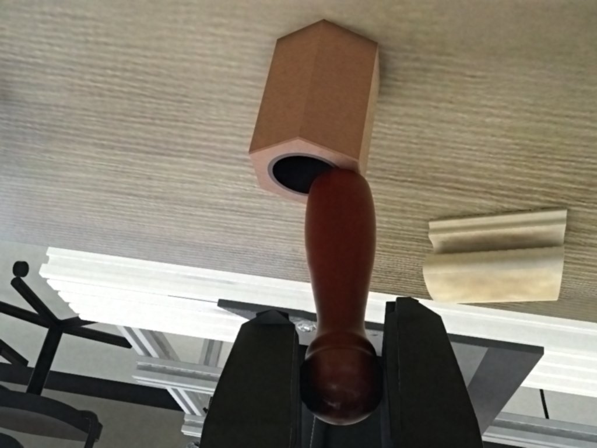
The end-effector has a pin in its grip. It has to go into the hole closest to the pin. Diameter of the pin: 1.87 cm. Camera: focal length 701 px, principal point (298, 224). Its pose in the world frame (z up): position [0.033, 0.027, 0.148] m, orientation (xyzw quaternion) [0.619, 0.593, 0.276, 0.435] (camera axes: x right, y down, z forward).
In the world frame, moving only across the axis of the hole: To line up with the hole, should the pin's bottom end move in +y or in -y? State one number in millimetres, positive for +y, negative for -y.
-10
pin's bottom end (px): (340, 191)

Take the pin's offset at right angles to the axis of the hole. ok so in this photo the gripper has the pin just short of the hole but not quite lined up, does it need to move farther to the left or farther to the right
farther to the left

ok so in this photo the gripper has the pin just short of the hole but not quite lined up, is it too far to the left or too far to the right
too far to the right

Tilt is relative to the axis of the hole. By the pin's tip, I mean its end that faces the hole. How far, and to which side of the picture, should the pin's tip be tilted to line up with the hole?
6° to the right

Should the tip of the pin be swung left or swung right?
It should be swung right.

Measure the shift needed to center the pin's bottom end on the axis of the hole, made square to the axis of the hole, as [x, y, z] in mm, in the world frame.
[-0.7, -10.1, 0.0]
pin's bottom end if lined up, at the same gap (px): (304, 187)
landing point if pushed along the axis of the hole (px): (342, 179)
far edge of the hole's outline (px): (303, 193)
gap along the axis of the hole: 4 mm

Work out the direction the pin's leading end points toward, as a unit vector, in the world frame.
[0.32, -0.17, -0.93]

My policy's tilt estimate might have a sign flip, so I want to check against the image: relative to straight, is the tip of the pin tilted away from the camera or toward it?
The tip is tilted away from the camera.
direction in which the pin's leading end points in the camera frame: [0.04, -0.66, 0.75]
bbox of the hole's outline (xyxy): [272, 155, 340, 194]
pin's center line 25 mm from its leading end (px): (340, 253)
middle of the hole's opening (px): (306, 175)

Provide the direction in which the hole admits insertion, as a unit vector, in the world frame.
[0.00, 0.00, -1.00]
